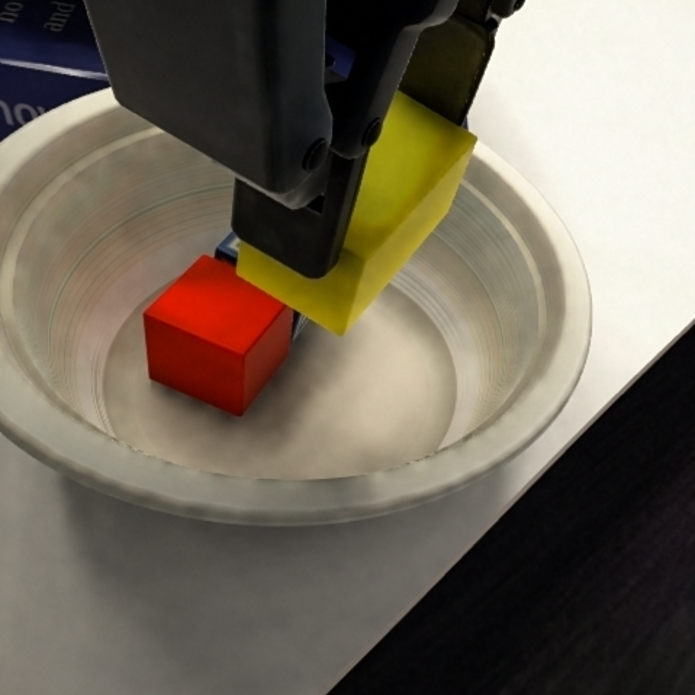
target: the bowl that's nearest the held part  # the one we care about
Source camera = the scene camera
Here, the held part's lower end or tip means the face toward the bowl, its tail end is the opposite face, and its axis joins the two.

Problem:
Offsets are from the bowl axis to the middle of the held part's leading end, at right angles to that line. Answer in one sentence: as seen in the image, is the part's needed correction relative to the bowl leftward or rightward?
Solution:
Its needed correction is leftward.
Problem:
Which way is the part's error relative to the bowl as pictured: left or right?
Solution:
Right
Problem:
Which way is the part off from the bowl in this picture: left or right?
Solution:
right
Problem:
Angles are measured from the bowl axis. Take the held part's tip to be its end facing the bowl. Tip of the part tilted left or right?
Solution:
Left
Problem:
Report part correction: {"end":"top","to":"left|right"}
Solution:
{"end":"top","to":"left"}
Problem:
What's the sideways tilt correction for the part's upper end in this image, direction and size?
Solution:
Left, 4°
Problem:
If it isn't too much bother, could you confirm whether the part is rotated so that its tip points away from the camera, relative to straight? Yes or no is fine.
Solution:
Yes
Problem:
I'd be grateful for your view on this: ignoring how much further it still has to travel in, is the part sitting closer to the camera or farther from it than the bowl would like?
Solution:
closer
